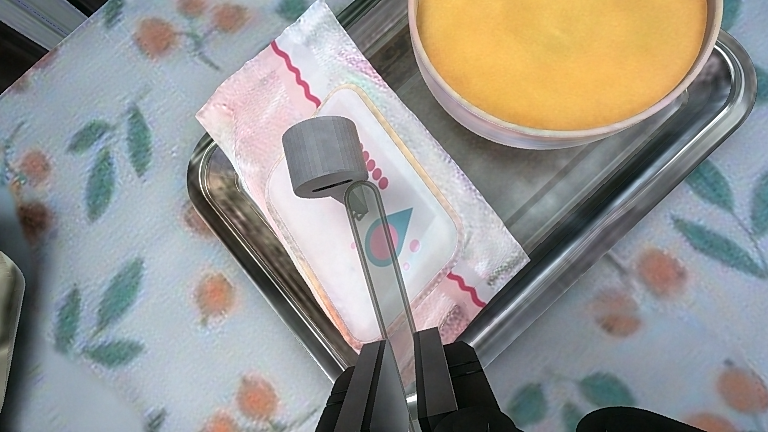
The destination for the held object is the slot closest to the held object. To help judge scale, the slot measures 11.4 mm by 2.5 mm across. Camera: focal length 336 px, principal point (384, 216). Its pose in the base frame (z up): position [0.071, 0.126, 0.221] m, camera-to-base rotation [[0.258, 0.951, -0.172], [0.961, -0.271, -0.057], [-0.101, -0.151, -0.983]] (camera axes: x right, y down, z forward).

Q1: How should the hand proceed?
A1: Tilt the held object's tail end 10° towards the camera, pivoting on its leading end. Roll it 19° clockwise, as seen from its tail end. Shift the held object 6.8 mm left and 0.6 mm away from the camera. Then push it straight in.
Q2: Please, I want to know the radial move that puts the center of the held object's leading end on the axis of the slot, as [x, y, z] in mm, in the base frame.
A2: [0.0, -6.8, 0.4]
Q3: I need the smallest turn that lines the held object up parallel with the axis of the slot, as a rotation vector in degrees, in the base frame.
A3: [0, -10, 0]
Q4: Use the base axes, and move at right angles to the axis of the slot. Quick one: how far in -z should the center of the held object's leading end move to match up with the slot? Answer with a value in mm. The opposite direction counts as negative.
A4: -0.4
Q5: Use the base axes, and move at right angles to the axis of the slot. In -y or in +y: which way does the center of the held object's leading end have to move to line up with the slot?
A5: -y
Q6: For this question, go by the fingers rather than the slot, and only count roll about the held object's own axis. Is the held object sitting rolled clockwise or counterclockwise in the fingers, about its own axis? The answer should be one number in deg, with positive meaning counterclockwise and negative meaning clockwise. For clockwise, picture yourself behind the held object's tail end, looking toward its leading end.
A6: 17
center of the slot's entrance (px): (332, 185)
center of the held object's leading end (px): (357, 181)
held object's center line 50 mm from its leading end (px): (407, 359)
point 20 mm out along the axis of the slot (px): (350, 258)
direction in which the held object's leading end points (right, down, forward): [-0.27, -0.96, -0.01]
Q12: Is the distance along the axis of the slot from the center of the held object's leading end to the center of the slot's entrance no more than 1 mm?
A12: yes
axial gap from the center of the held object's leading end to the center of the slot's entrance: 0.5 mm
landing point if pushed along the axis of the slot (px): (356, 179)
